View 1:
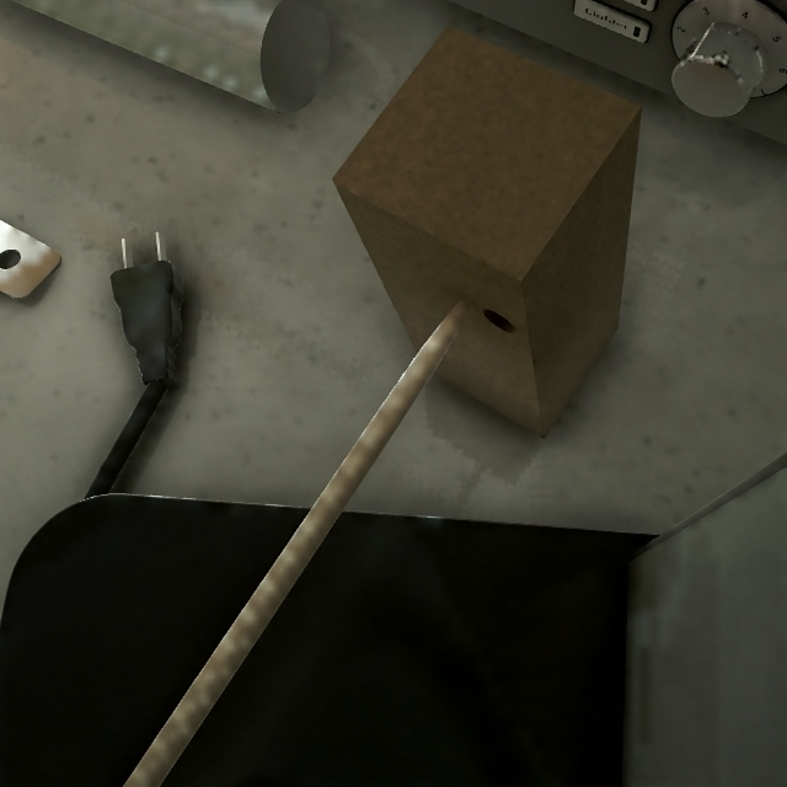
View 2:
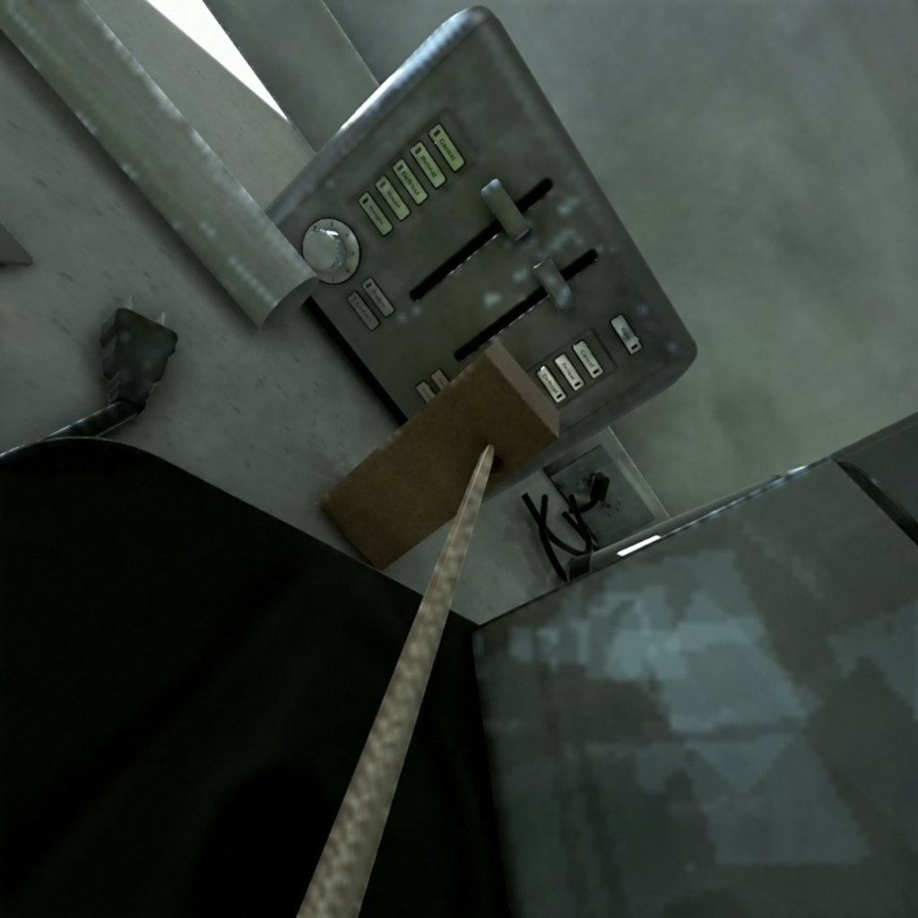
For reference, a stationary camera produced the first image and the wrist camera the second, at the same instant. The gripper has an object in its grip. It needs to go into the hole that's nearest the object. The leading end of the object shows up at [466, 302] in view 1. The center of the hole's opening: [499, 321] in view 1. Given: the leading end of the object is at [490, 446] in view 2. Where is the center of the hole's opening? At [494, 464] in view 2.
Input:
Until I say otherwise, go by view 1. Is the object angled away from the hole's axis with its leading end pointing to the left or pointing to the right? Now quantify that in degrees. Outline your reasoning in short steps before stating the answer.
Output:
Leading end at [466, 302]
50 mm back along its center line: [339, 490]
If it were straight, that would be at [336, 488]
The difference has a component of 4.5 px to the right
At about 4.71 px/mm, that's 4.5 / 4.71 = 1.0 mm
Its rear end leans asin(1.0 / 50) = 1° that way, so its leading end points to the left
Final answer: left, 1 deg
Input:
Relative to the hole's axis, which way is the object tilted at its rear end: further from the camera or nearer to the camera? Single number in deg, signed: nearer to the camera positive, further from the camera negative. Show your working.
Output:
If it were straight, the object would be seen about 73° from end-on
It's seen about 72° from end-on
Its rear end leans 73 - 72 = 1° nearer to the camera, so its leading end points further from the camera
Final answer: +1
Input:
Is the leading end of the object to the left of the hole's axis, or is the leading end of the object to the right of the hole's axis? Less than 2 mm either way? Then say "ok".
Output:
left
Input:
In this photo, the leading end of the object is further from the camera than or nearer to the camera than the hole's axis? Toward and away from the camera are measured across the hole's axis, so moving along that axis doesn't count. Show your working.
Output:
View 1: leading end at [466, 302], hole at [499, 321]
View 2: leading end at [490, 446], hole at [494, 464]
Let g be the gap along the axis, d the offset away from view 1's camera, and s the offset to the right in view 1
s ≈ -8.5 mm
In view 1 it looks 0.6 mm out along the axis: 0.96 g + 0.29 d + 0.01 s = 0.6
In view 2 it looks -4.2 mm across the axis (right is positive): -0.75 d + 0.66 s = -4.2
Solving: g = 1.3 mm, d = -1.9 mm
Final answer: nearer
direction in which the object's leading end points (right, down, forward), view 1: [0.55, -0.82, 0.18]
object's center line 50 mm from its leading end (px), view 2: [473, 496]
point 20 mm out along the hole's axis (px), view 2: [487, 482]
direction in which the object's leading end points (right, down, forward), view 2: [0.17, -0.35, 0.92]
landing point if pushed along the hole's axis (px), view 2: [491, 445]
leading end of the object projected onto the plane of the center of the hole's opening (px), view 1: [469, 297]
